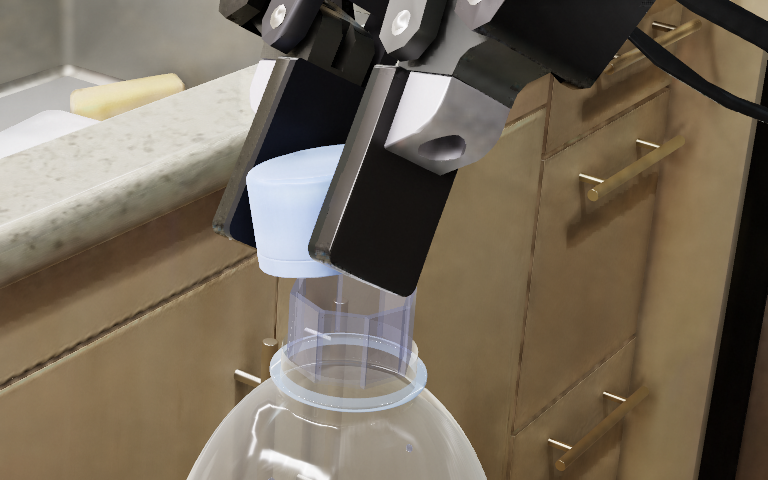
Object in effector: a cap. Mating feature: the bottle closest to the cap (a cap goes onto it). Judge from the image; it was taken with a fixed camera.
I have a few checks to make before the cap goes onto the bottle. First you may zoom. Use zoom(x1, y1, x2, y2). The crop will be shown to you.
zoom(200, 120, 470, 390)
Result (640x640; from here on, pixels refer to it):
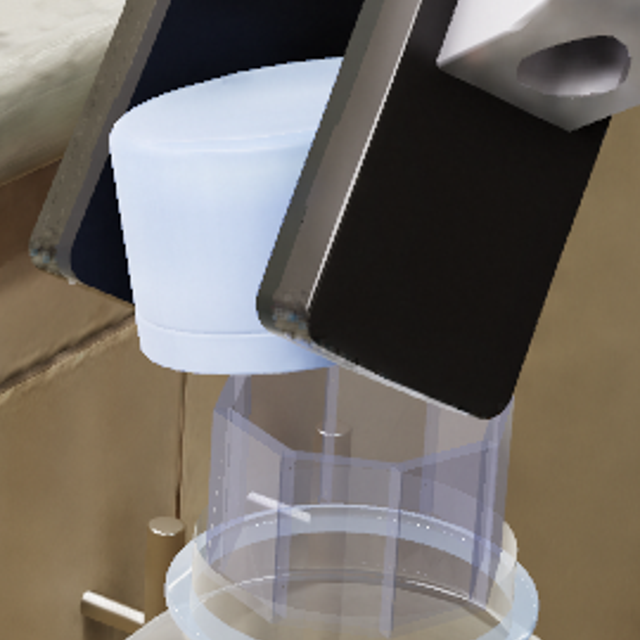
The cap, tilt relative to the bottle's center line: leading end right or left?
Right
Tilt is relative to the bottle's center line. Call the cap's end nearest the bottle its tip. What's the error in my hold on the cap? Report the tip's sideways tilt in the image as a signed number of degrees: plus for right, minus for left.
12°
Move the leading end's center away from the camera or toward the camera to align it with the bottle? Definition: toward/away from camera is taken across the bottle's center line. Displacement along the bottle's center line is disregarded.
Toward
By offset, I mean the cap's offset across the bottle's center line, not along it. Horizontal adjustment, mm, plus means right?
3.7 mm
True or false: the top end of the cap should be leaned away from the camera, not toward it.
False
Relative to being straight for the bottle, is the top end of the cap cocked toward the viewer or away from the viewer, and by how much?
Away from the viewer, 9°
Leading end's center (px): [324, 318]
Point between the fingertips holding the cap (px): [252, 344]
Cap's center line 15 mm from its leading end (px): [295, 140]
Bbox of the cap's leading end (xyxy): [141, 265, 507, 376]
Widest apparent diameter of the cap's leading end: 371 px
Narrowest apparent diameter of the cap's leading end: 95 px
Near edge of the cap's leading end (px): [313, 370]
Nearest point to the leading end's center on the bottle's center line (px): [369, 347]
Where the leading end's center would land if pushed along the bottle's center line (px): [321, 373]
